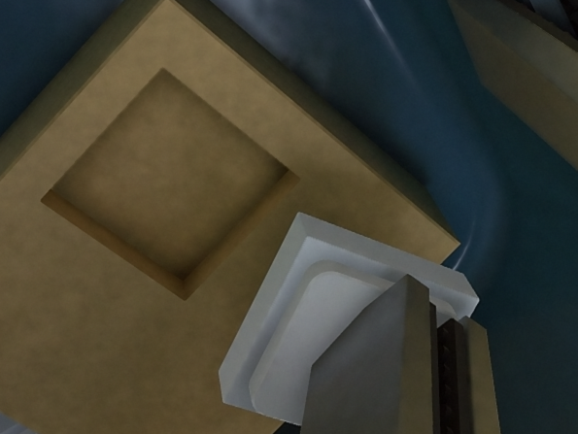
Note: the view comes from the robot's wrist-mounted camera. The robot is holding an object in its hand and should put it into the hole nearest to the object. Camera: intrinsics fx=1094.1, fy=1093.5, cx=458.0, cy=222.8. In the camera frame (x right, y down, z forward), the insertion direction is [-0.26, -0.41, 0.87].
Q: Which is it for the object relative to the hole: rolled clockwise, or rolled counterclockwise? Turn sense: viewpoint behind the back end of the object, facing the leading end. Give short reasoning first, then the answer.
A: Across its leading end, its midline runs from x=256, y=292 to x=422, y=348
Matched to the hole, that would run from x=273, y=270 to x=406, y=369
So it's rolled about 17° counterclockwise
Final answer: Counterclockwise
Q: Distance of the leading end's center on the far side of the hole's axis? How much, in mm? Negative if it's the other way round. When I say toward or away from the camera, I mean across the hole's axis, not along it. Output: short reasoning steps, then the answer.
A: Leading end at x=342, y=321, hole at x=174, y=189
Gap along the axis ≈ 32.4 mm
Pushed straight in, it lands at x=313, y=239
Its miss has a component of 79.4 px away from the camera
Scale that way ≈ 4.84 px/mm
Offset = 79.4 / 4.84 = 16.4 mm
Final answer: 16.4
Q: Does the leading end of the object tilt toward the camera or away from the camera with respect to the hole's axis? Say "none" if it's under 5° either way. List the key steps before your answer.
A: If it were straight, the object would be seen about 31° from end-on
It's seen about 31° from end-on
Its back end leans 31 - 31 = 0°
Final answer: none
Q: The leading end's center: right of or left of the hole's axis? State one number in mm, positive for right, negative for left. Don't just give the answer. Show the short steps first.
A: Leading end at x=342, y=321, hole at x=174, y=189
Gap along the axis ≈ 32.4 mm
Pushed straight in, it lands at x=313, y=239
Its miss has a component of 124.4 px right
Scale that way ≈ 5.41 px/mm
Offset = 124.4 / 5.41 = 23.0 mm
Final answer: 23.0
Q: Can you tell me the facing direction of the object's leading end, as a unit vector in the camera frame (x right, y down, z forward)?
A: [-0.27, -0.40, 0.87]
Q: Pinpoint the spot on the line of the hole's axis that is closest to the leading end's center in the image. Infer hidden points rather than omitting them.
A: x=182, y=269
